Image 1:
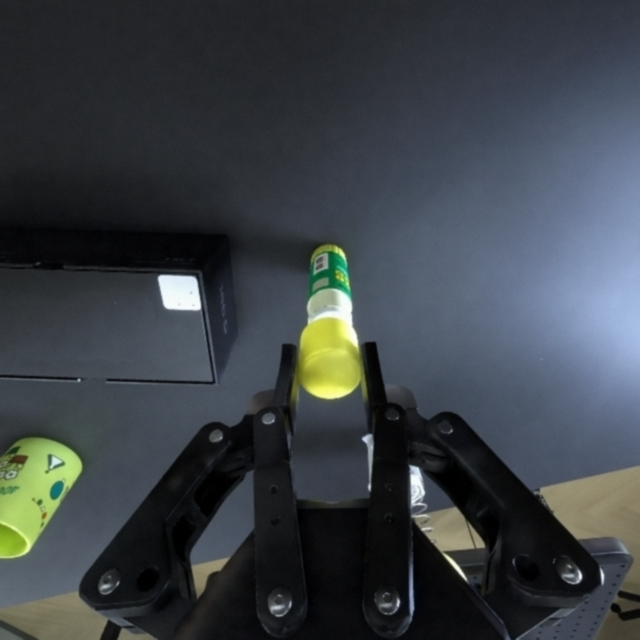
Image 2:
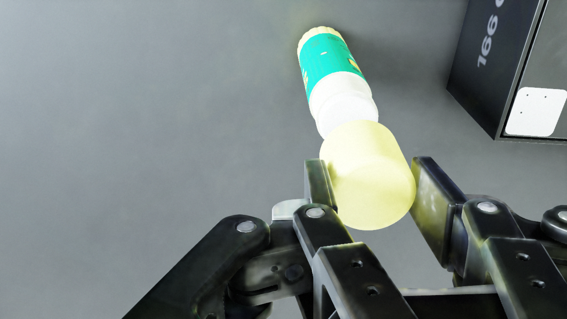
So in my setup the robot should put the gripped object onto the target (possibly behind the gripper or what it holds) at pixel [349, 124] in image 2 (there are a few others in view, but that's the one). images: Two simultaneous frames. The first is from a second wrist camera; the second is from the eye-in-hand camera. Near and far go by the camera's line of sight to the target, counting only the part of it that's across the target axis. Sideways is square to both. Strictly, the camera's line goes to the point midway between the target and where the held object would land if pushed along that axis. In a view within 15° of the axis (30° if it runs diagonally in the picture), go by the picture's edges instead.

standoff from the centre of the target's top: 0.0193 m
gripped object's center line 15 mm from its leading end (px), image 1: (329, 358)
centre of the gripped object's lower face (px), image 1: (328, 341)
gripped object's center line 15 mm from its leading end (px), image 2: (365, 175)
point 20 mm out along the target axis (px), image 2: (357, 145)
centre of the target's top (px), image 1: (330, 329)
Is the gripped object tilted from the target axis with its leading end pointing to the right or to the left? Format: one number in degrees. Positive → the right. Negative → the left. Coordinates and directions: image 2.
0.8
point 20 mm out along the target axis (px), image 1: (330, 348)
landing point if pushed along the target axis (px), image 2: (350, 133)
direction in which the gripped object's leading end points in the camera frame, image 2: [-0.03, -0.50, 0.87]
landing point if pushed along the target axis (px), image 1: (328, 322)
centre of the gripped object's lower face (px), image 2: (358, 155)
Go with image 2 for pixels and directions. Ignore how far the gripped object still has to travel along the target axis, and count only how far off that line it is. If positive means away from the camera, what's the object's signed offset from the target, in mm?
+4.4 mm
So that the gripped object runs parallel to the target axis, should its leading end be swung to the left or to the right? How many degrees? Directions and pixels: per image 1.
0.5° right
